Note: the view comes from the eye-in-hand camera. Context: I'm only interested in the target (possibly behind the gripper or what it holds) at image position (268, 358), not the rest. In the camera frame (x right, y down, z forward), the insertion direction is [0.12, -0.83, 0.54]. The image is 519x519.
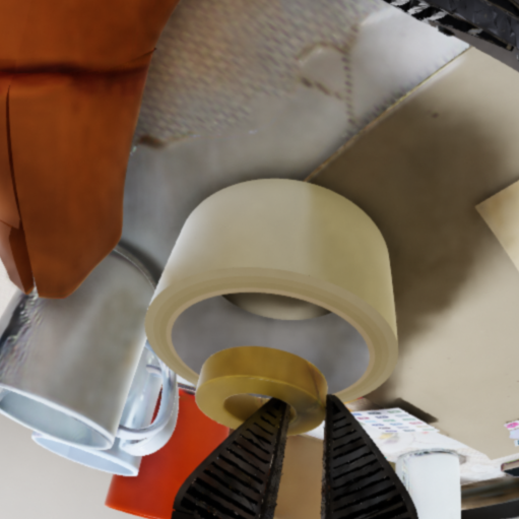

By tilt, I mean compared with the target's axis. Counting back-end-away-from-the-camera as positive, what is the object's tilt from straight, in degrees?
-3 degrees
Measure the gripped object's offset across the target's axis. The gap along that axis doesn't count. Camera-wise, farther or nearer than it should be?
Farther
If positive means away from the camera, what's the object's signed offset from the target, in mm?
+2 mm
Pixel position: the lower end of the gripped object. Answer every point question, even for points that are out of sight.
(263, 382)
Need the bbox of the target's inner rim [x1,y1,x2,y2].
[170, 292, 369, 400]
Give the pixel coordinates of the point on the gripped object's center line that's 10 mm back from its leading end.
(260, 406)
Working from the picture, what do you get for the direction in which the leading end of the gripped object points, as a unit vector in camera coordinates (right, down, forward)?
[0.13, -0.79, 0.59]
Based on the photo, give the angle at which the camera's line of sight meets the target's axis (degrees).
60°
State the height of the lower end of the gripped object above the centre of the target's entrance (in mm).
10 mm
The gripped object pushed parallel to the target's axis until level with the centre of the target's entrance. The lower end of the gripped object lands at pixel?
(267, 360)
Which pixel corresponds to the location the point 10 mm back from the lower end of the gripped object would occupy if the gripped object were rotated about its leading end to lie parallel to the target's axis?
(260, 407)
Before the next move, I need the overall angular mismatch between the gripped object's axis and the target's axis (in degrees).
3°
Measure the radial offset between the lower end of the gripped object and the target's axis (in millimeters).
2 mm
